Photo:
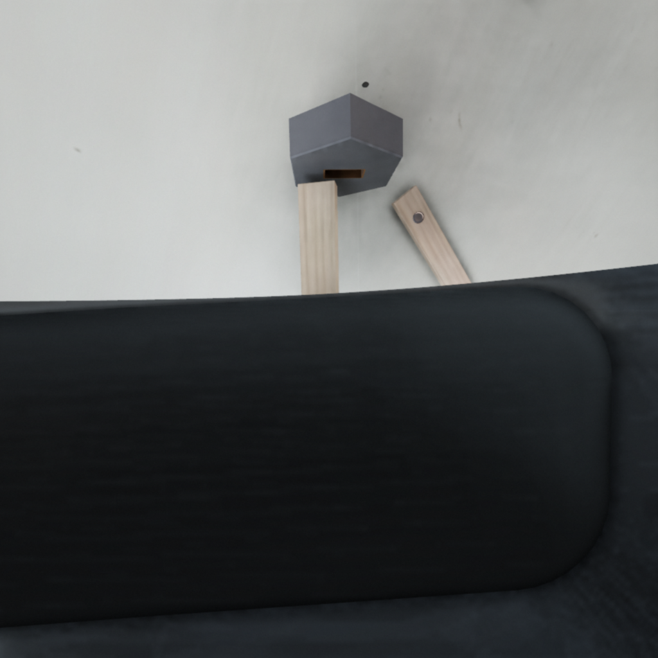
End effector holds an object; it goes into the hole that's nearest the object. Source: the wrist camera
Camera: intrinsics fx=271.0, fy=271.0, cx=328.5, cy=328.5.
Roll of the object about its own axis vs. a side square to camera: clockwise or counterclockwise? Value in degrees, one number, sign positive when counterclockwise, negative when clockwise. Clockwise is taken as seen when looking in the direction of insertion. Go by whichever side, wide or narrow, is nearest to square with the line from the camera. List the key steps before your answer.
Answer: Across its leading end, its midline runs from [299, 186] to [336, 182]
Square to the camera, that would run from [299, 184] to [336, 184]
So it's rolled about 13° counterclockwise
So: 13
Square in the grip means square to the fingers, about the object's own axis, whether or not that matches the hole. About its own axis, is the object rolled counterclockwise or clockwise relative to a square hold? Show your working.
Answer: Across its leading end, its midline runs from [299, 186] to [336, 182]
Square in the fingers, that would run from [299, 185] to [336, 184]
So it's rolled about 13° counterclockwise
So: Counterclockwise
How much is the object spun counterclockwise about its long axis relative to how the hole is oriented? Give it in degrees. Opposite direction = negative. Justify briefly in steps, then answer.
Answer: Across its leading end, its midline runs from [299, 186] to [336, 182]
Matched to the hole, that would run from [298, 184] to [336, 184]
So it's rolled about 14° counterclockwise
So: 14
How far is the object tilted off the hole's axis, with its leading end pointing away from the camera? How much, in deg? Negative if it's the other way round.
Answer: -3
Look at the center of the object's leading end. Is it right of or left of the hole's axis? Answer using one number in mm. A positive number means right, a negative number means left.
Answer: -12.3
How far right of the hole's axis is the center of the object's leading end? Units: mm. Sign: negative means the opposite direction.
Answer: -12.3
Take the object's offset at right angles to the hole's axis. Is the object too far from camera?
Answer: No
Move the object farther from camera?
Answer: Yes
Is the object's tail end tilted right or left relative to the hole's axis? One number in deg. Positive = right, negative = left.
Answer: 0
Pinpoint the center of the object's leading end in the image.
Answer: [317, 184]
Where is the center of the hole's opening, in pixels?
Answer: [343, 173]
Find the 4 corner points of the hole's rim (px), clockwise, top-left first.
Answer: [325, 169], [364, 169], [361, 177], [324, 178]
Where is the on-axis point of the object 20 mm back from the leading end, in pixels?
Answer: [318, 229]
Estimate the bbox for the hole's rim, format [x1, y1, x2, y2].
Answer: [324, 169, 364, 178]
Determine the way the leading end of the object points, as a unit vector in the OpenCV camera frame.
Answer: [-0.02, -0.99, -0.14]
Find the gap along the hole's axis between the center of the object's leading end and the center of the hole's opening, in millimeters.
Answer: 6.3
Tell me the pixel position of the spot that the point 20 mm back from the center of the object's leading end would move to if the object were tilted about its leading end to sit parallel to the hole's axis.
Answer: [318, 229]
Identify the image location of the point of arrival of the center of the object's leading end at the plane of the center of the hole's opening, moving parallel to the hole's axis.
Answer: [317, 170]
